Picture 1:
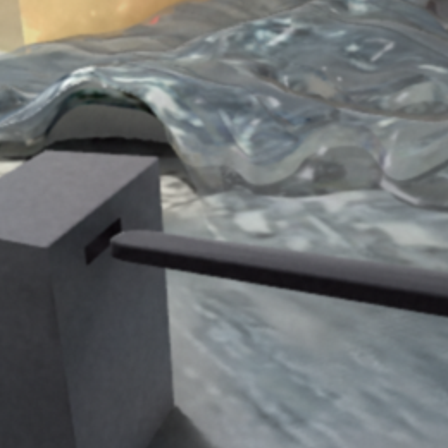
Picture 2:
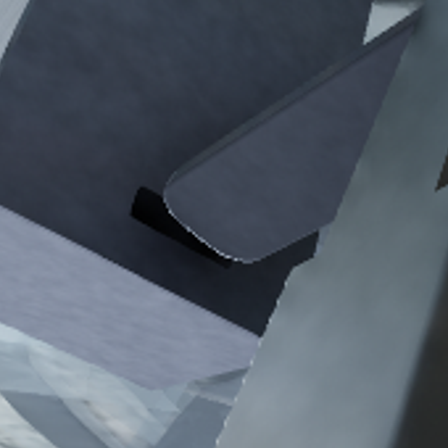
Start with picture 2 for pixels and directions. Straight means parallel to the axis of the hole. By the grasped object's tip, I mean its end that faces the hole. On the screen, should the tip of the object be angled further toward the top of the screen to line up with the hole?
Yes
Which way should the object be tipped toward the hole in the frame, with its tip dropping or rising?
rising
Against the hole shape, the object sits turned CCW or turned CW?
CW
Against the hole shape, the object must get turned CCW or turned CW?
CCW
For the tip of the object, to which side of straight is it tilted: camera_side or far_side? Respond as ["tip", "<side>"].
["tip", "far_side"]
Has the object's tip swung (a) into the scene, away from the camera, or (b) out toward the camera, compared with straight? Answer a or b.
a
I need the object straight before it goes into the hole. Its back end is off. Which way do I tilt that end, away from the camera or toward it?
Away from the camera.
